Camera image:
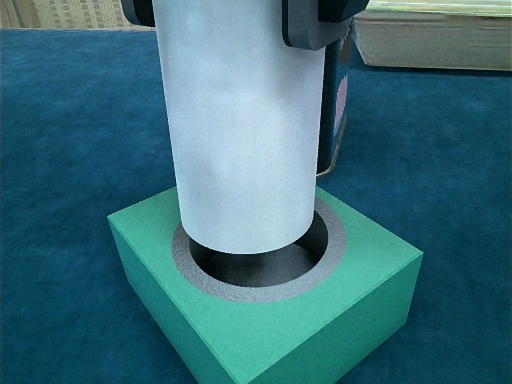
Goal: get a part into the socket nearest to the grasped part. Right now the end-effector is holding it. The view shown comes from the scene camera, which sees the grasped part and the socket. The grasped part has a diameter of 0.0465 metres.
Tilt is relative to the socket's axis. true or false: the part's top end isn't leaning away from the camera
false

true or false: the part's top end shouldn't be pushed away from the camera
true
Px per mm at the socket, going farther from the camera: 1.9
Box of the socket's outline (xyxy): [189, 193, 328, 287]
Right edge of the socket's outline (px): (327, 229)
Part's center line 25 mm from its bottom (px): (245, 147)
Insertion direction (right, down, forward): [0.05, 0.81, 0.59]
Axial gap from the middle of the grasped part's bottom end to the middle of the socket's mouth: 6.4 mm
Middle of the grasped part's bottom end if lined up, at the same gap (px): (257, 220)

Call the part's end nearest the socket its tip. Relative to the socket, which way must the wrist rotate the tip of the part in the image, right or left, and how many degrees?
Right, 2 degrees
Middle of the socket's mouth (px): (258, 234)
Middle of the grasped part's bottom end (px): (247, 211)

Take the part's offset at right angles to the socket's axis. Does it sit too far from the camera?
Yes.

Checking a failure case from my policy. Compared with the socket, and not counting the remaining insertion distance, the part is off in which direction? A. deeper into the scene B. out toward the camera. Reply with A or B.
A
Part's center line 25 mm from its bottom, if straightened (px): (242, 149)
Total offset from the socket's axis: 6.5 mm
